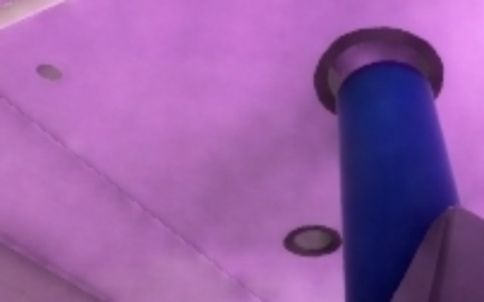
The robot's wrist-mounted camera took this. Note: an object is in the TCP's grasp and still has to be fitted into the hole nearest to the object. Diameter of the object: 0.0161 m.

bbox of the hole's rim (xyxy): [327, 40, 429, 116]
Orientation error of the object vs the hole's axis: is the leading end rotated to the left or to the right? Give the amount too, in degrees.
1° left
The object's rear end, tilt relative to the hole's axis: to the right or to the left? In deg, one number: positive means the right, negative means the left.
1
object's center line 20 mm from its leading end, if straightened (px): (395, 194)
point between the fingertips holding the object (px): (425, 266)
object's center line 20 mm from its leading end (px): (397, 187)
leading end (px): (384, 98)
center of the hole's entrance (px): (378, 80)
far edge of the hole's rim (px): (382, 116)
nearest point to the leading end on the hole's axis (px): (379, 90)
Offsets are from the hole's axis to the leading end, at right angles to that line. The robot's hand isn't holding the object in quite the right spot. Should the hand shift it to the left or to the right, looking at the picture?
It should shift it to the left.
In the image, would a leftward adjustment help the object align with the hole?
Yes
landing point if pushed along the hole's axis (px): (383, 88)
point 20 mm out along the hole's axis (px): (388, 172)
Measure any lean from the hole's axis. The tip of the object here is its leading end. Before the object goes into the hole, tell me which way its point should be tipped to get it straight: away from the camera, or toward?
Toward
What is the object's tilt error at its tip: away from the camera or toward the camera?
The tip is off by 4° away from the camera.
